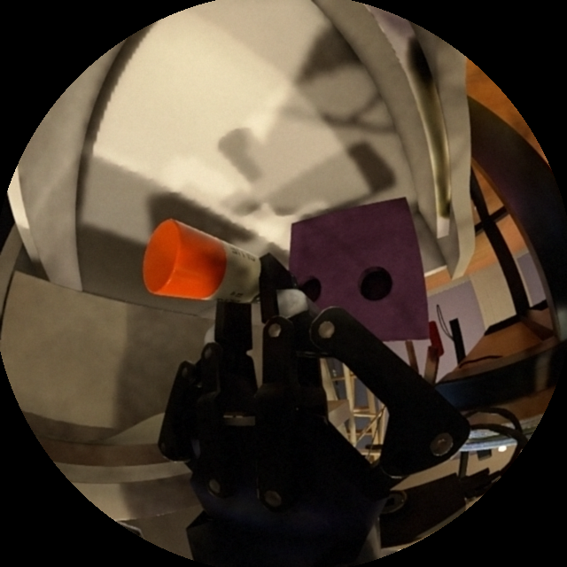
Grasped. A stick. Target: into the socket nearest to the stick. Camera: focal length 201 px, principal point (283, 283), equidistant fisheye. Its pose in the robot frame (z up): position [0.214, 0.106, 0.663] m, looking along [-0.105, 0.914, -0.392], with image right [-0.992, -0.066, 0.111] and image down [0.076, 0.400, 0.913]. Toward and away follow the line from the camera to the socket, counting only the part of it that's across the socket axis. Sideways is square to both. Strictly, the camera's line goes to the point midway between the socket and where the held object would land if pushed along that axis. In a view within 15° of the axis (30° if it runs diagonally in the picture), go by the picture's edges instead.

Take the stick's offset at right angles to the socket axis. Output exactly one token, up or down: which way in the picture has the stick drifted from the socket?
down
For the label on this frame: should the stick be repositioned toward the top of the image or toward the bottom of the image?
Top
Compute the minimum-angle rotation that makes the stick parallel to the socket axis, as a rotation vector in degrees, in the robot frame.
[8, 6, 5]
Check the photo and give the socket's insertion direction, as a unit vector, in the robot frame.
[-0.61, 0.80, 0.00]
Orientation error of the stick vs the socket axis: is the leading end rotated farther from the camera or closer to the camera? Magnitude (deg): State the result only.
farther, 11°
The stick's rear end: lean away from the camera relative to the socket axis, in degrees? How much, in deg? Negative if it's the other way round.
-11
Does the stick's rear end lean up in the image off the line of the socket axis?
no
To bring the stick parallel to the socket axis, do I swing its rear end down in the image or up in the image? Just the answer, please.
up
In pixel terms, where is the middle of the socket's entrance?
(306, 290)
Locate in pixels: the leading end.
(281, 287)
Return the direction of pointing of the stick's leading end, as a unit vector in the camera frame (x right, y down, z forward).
[0.44, 0.13, 0.89]
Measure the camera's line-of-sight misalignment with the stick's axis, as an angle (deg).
28°
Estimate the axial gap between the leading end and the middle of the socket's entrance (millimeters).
36 mm
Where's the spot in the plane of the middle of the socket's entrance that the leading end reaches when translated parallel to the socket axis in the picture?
(305, 298)
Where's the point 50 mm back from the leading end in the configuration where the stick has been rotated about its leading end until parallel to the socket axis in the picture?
(229, 263)
